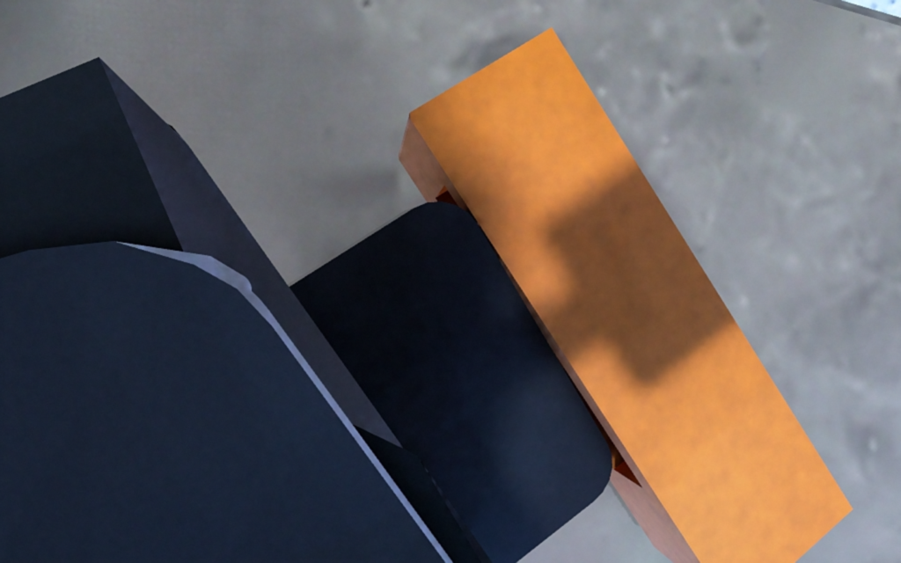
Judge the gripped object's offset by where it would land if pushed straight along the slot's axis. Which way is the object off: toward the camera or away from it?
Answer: Toward the camera, 4 mm.

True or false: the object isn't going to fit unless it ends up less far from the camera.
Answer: False

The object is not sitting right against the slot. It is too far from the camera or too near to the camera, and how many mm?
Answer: Too near to the camera, by 4 mm.
